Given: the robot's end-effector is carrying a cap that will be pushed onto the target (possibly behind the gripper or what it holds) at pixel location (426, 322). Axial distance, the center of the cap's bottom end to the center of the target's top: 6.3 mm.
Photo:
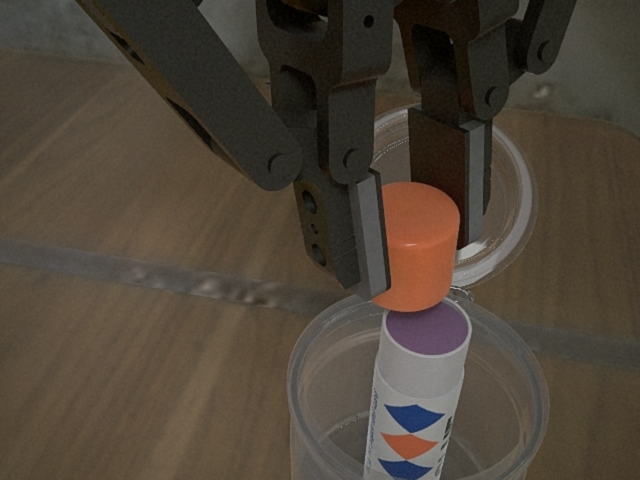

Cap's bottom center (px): (404, 276)
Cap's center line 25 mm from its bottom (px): (408, 210)
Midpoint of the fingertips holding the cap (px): (402, 236)
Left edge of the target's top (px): (382, 315)
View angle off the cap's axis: 44 deg
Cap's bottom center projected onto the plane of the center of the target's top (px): (401, 291)

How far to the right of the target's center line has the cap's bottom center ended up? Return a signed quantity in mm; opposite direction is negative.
-8.2

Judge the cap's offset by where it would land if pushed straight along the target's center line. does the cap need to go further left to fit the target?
no

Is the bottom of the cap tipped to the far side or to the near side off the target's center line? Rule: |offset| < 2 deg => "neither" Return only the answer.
Far side

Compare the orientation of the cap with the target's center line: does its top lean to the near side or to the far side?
Near side

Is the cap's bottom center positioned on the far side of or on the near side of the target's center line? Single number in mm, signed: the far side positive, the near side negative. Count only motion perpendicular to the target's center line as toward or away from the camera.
10.7

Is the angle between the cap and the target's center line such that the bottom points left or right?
Right

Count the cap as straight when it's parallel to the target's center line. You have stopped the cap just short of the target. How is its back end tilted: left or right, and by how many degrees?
Left, 2°
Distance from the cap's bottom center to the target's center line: 13.5 mm
